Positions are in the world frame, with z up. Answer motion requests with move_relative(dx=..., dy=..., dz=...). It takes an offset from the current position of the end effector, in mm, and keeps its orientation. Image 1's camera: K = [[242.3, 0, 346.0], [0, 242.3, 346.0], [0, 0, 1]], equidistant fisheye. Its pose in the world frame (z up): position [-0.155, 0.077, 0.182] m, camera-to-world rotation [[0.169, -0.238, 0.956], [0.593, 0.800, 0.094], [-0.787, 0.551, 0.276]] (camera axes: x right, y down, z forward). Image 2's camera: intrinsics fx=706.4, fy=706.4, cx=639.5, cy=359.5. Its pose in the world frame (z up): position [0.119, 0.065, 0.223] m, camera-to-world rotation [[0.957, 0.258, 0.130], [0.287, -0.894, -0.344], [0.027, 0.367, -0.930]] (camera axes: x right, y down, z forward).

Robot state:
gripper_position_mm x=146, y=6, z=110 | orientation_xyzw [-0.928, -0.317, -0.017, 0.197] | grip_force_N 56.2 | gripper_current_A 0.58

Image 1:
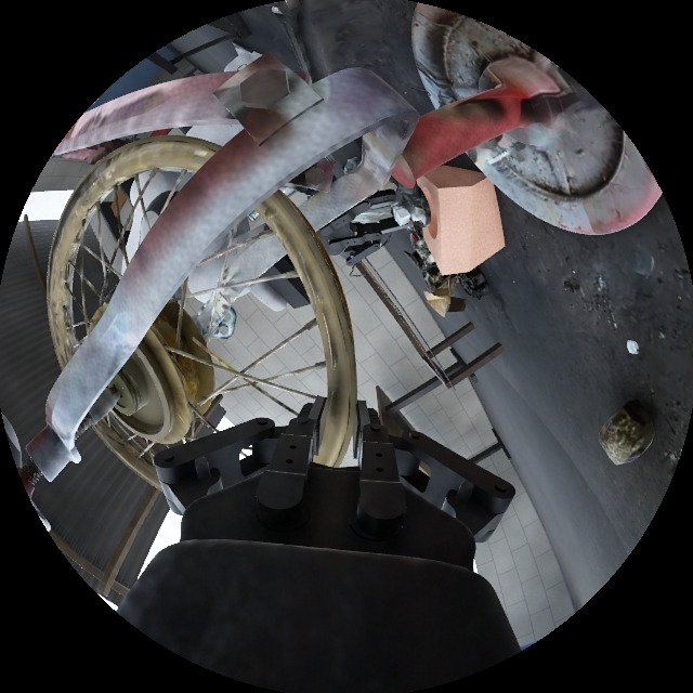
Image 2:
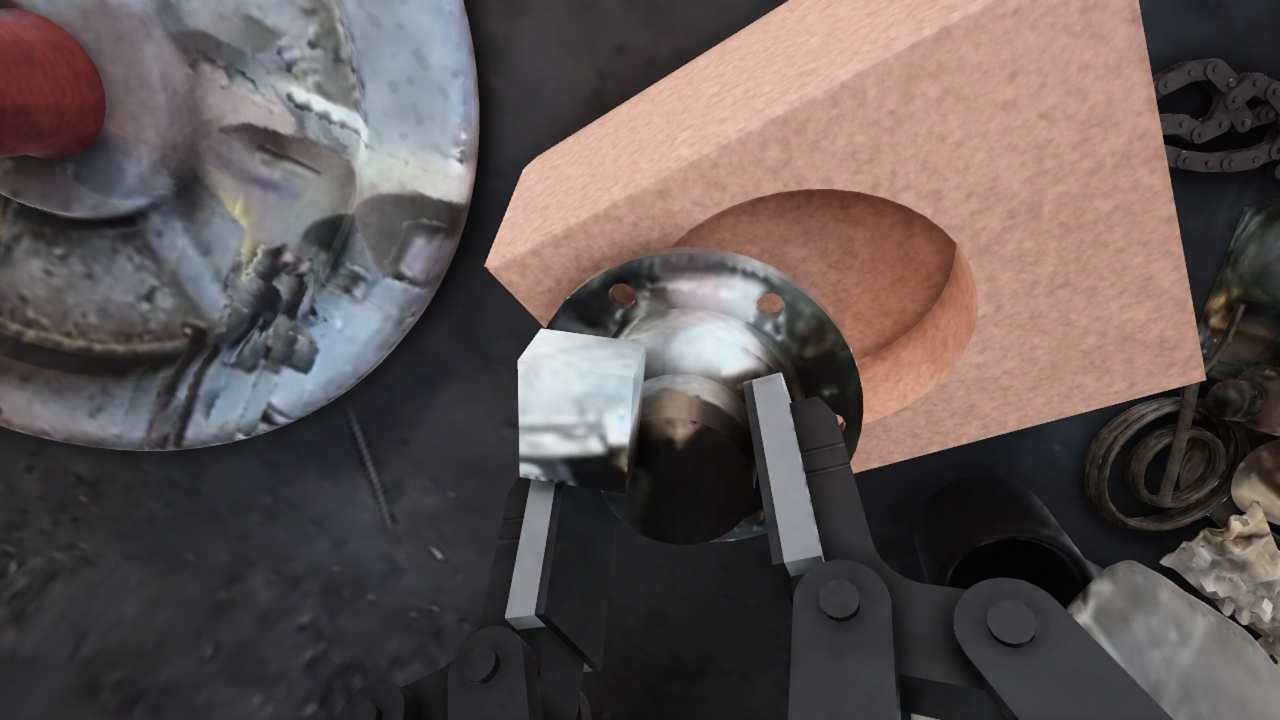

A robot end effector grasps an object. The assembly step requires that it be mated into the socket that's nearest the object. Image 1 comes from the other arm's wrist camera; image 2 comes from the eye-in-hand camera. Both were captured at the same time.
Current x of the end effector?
146

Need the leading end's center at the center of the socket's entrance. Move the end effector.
move_relative(dx=21, dy=19, dz=-12)
